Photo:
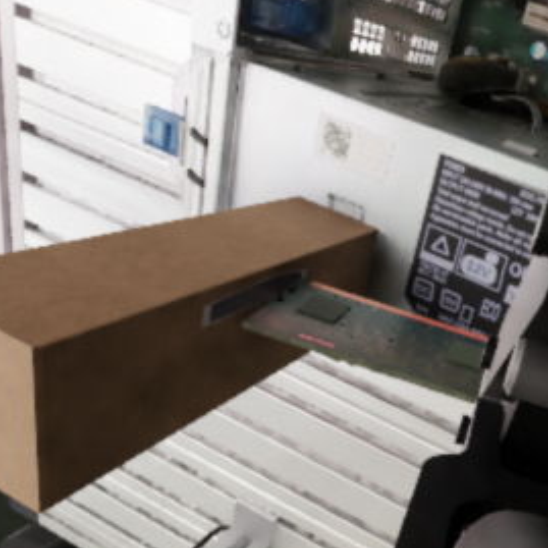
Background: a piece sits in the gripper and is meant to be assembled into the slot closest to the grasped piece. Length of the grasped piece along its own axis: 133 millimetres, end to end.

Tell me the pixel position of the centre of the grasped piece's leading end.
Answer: (275, 300)
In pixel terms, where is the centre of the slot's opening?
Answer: (260, 292)
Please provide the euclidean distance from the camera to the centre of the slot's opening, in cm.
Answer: 15.2 cm
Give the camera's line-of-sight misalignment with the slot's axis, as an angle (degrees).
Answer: 59
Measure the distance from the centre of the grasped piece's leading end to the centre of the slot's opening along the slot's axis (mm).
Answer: 4.3
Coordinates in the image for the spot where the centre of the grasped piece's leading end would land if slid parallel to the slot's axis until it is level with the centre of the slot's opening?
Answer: (260, 293)
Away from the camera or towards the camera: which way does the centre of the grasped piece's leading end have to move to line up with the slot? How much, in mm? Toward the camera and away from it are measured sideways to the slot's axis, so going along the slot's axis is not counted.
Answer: 0.1 mm towards
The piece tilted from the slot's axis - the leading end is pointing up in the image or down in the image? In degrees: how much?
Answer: 6 deg down
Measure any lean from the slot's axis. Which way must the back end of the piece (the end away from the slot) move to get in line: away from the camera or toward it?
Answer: Toward it
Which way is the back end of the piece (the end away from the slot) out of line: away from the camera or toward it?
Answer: Away from the camera
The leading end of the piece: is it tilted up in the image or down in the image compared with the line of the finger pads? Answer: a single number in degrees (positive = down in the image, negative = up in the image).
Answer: 0
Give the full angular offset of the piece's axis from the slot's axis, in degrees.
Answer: 11
